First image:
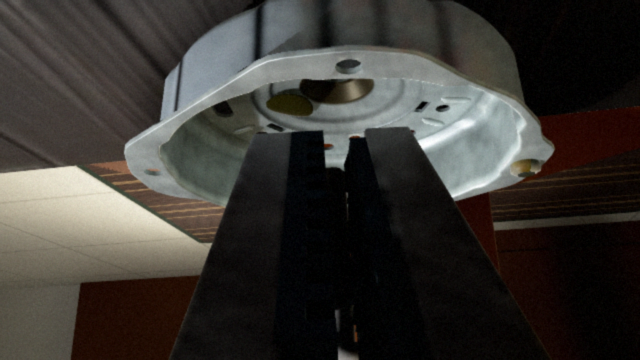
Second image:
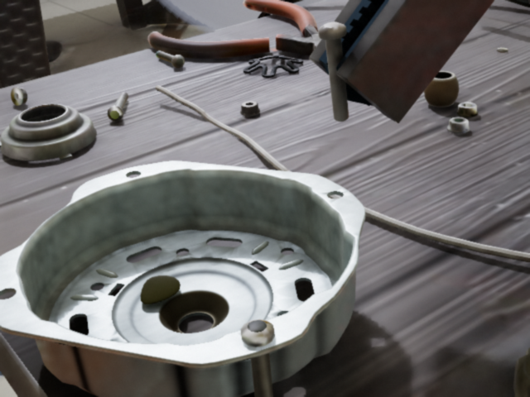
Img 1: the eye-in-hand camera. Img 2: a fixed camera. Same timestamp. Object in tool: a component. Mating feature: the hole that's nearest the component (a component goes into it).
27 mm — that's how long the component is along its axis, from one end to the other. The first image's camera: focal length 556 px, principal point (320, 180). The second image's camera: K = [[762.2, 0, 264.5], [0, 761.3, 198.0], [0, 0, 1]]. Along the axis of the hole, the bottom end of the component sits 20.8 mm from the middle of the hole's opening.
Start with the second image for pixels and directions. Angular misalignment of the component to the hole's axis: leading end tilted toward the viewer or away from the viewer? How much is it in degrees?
4° away
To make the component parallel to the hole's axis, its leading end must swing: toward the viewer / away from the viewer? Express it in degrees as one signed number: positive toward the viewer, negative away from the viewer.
4
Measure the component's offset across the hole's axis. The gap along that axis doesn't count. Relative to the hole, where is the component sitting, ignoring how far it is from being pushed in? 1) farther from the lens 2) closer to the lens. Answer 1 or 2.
1
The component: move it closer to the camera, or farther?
Closer
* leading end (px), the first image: (331, 169)
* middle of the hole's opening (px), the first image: (349, 66)
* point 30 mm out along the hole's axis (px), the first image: (357, 237)
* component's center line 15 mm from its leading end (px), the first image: (336, 271)
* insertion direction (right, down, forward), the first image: [-0.02, -0.93, 0.36]
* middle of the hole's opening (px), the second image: (335, 194)
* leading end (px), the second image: (341, 119)
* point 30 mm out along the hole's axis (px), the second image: (332, 96)
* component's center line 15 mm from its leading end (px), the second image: (336, 69)
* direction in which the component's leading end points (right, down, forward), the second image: [0.15, 0.84, 0.53]
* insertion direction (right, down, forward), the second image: [0.07, 0.88, 0.48]
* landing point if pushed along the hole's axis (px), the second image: (343, 185)
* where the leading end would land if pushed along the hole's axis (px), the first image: (327, 51)
